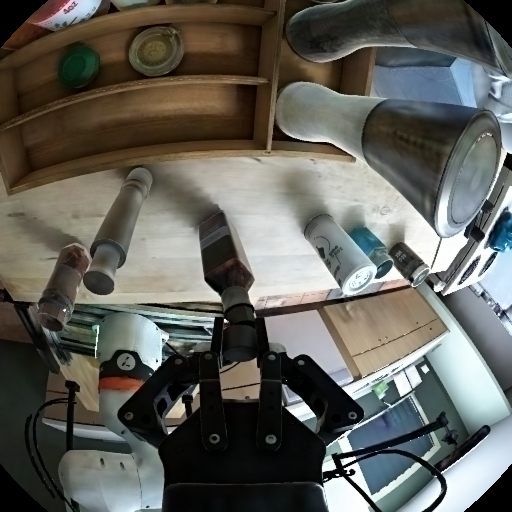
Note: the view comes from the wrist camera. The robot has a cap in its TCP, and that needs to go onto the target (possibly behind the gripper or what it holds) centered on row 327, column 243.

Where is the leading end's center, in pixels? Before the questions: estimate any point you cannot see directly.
(239, 334)

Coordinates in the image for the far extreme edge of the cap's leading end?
(242, 342)

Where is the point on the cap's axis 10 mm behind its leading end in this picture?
(239, 345)

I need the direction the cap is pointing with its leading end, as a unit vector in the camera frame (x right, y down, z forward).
[-0.05, -0.63, 0.78]

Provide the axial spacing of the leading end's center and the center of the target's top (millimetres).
6

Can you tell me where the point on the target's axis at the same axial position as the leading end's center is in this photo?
(245, 334)

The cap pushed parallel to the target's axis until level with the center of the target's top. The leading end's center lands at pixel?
(238, 327)

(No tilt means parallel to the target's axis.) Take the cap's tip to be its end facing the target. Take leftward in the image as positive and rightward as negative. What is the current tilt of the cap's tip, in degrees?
-12.1°

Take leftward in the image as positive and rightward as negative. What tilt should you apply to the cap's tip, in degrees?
12.1°

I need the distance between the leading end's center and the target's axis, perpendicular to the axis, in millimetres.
5
